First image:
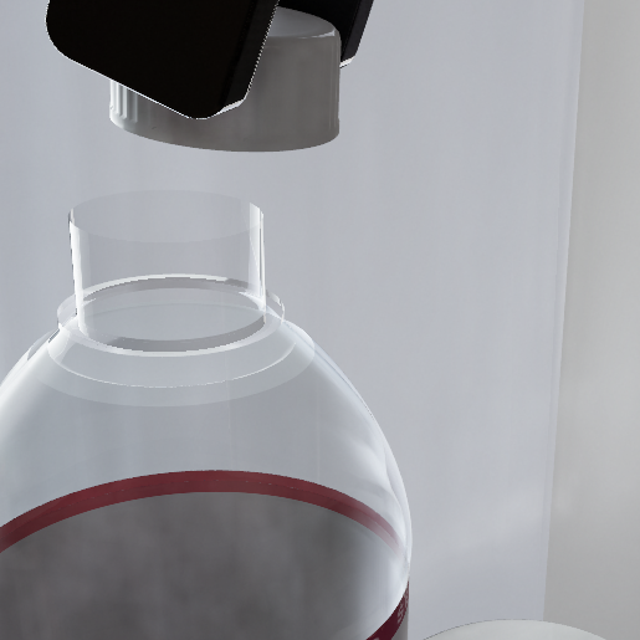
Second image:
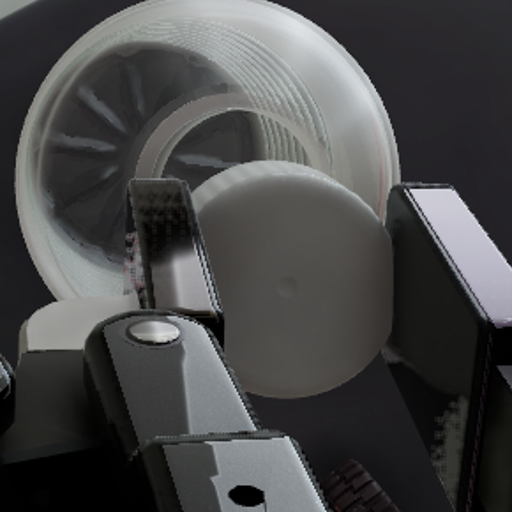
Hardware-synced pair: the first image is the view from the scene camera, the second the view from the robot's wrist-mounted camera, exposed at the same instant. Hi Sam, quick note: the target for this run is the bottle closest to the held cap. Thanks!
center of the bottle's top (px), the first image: [173, 306]
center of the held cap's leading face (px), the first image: [227, 121]
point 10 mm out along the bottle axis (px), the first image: [169, 234]
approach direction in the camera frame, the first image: [-0.10, 0.91, 0.41]
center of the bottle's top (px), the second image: [234, 192]
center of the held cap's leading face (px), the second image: [269, 269]
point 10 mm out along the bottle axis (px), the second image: [244, 196]
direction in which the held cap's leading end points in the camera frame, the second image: [0.05, -0.06, 1.00]
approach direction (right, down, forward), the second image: [0.04, -0.02, 1.00]
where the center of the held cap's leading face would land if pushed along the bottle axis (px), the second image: [240, 248]
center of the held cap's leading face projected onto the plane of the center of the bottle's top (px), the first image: [233, 312]

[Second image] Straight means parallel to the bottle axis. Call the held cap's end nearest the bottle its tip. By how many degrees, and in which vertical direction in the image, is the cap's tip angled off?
2° up

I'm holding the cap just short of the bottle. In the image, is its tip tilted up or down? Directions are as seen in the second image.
Up

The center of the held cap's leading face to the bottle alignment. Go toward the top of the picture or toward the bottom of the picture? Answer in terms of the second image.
up

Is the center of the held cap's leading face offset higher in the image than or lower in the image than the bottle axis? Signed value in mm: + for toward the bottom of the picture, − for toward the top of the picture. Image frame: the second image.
+8.1

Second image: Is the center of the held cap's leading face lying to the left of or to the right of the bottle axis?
right

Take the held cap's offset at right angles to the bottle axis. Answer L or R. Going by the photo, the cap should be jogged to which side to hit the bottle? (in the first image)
L

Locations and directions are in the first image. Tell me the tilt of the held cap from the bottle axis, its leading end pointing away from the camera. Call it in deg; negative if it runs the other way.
+1
